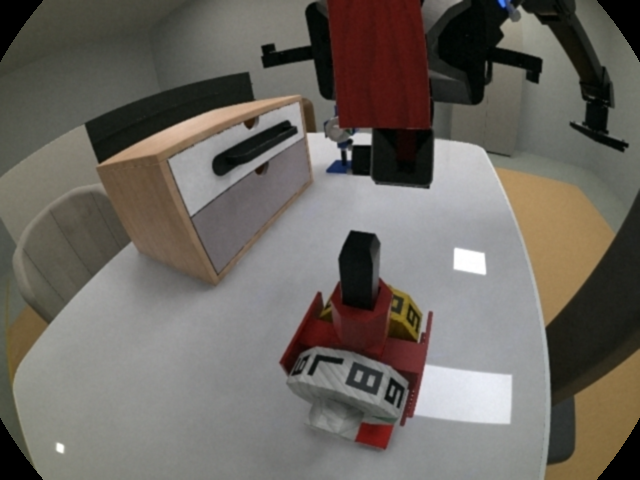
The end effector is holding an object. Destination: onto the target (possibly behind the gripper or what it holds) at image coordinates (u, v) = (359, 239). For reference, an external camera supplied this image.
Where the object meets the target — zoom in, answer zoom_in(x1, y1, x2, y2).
zoom_in(200, 0, 510, 310)
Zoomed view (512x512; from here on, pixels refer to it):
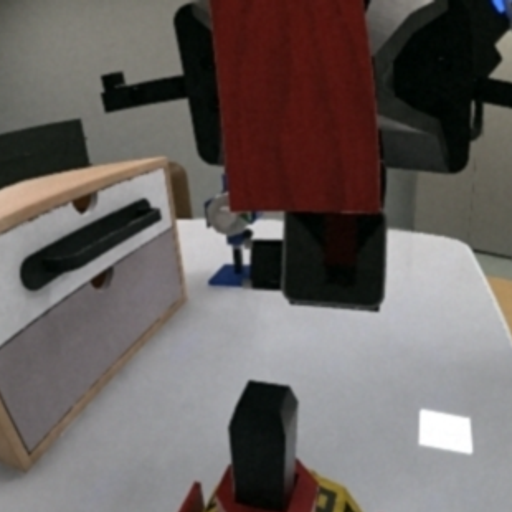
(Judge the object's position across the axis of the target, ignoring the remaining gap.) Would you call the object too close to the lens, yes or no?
No
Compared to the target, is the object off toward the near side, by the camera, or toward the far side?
Toward the far side, 6.0 mm.
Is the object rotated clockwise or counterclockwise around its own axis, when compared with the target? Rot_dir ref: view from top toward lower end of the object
counterclockwise
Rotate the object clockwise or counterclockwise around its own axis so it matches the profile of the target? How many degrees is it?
8.4 degrees clockwise
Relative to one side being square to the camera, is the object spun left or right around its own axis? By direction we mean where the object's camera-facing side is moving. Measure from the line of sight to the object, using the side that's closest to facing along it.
left
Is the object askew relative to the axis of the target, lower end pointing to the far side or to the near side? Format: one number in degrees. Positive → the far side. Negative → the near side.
-9.8
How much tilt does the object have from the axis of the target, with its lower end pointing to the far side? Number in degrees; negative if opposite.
-9.8
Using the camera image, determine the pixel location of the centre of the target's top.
(262, 394)
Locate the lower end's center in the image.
(316, 204)
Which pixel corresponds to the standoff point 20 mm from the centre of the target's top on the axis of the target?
(259, 303)
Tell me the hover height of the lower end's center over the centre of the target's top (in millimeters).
35.8
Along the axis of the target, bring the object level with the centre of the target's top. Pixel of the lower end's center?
(313, 377)
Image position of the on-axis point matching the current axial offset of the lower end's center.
(253, 213)
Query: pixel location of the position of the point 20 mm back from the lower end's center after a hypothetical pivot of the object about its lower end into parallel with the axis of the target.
(310, 87)
